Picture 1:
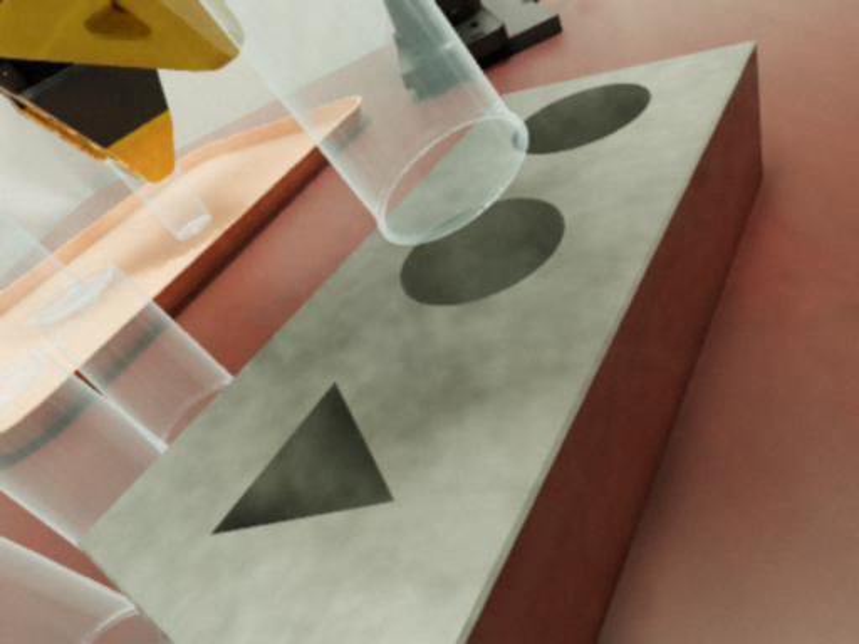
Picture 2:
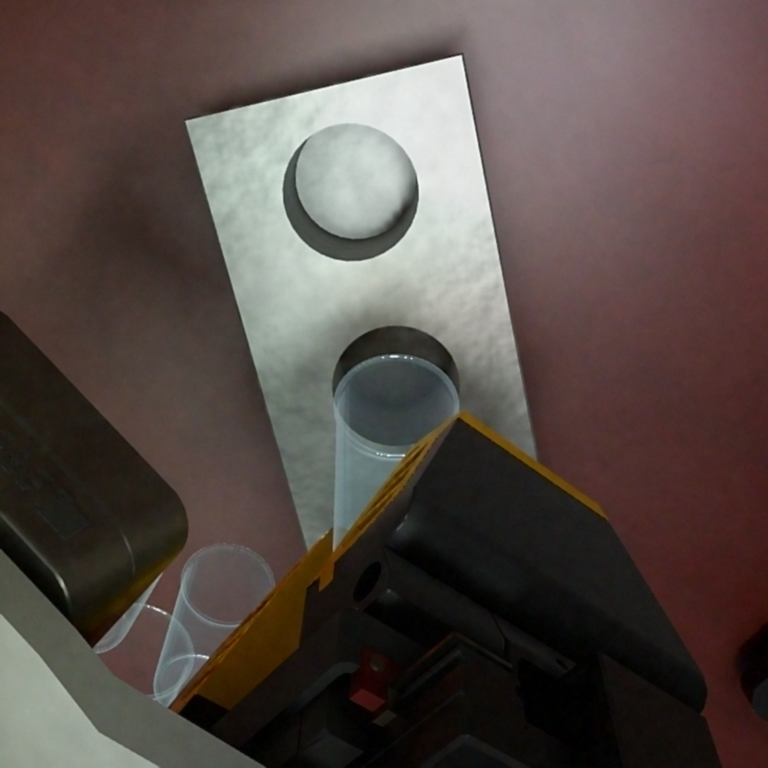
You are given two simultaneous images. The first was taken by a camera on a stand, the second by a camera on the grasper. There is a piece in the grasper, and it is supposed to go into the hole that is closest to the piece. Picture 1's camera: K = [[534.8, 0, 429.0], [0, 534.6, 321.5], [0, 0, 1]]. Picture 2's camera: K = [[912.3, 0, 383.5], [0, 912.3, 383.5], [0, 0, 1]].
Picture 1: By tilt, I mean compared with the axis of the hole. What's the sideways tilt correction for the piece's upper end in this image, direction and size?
Right, 12°
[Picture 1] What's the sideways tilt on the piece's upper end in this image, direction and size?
Left, 12°
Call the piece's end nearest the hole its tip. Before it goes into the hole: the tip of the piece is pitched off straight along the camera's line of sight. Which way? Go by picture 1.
Away from the lens
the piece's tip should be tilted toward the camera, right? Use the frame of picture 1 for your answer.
yes
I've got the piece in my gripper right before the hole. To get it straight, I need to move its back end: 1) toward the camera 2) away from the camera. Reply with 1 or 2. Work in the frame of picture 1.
2
